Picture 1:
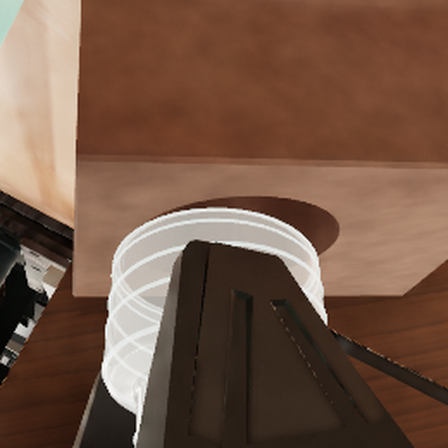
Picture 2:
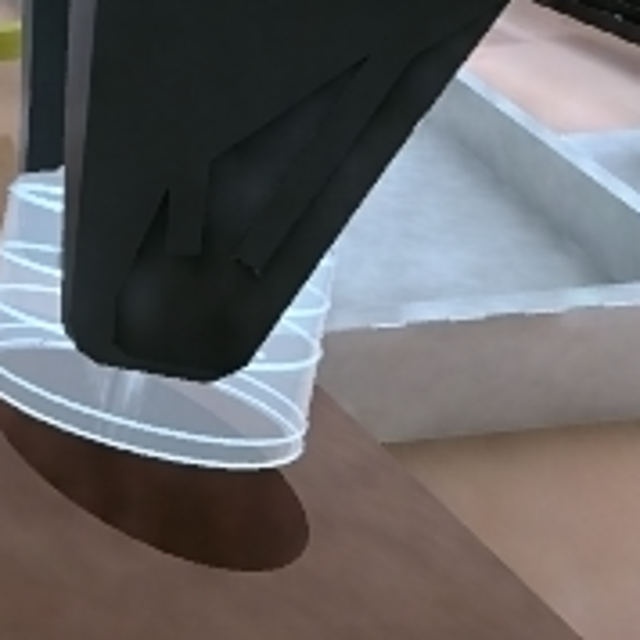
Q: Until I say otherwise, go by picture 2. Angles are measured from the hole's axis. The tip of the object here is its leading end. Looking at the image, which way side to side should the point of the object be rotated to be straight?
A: Left
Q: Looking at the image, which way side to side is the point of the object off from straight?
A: Right
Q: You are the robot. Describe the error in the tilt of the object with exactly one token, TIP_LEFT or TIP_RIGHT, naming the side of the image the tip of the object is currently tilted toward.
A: TIP_RIGHT
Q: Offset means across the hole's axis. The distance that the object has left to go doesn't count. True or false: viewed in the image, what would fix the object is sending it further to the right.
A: True
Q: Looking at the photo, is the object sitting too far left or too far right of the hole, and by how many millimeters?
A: Too far left, 2.3 mm
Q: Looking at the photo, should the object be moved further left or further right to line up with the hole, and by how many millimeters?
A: Further right, 2.3 mm
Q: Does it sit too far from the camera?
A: No.
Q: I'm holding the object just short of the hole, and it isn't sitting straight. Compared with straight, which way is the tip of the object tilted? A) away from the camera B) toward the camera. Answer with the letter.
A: B
